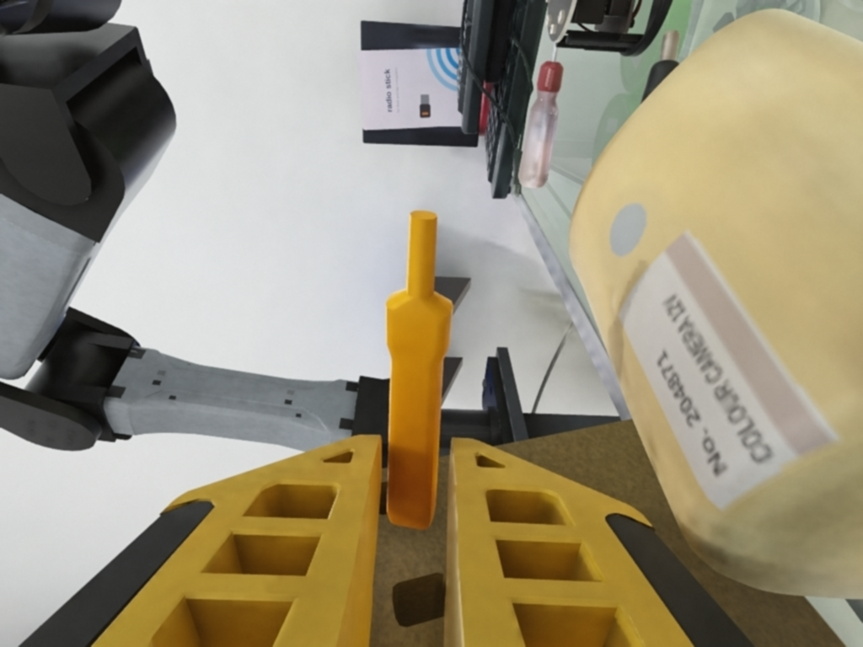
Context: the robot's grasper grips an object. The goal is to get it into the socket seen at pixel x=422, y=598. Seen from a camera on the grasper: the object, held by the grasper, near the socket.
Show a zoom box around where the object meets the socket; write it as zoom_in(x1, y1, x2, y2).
zoom_in(260, 340, 560, 640)
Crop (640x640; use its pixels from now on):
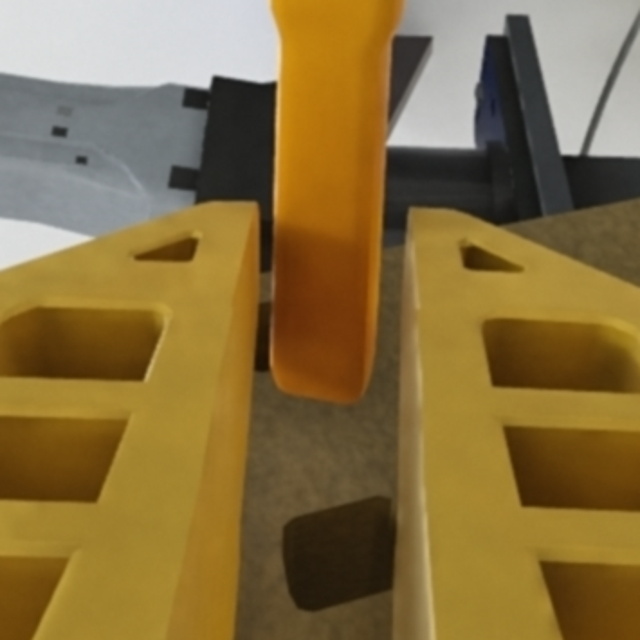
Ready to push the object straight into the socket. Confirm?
Not yet. Twist the object 25 degrees counterclockwise, as seen from its rear end. Shift the object 3.5 mm right and 9.4 mm toward the camera. Then push it straight in.
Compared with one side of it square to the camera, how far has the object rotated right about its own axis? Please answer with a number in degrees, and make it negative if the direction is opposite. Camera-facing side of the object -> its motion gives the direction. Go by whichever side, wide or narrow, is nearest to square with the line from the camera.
-9
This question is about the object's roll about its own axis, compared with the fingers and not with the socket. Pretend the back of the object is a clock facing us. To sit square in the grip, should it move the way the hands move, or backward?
It should move backward, 8°.
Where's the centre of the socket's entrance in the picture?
(346, 551)
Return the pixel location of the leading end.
(322, 376)
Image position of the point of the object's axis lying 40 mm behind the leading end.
(332, 84)
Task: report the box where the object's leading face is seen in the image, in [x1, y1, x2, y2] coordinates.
[274, 347, 369, 406]
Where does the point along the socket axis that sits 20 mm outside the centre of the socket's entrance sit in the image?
(354, 452)
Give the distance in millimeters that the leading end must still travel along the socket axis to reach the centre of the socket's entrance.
16.5 mm
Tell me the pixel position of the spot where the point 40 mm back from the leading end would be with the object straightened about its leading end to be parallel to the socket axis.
(333, 87)
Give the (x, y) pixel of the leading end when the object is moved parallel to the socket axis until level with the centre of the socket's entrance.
(319, 458)
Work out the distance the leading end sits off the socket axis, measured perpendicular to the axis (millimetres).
10.0 mm
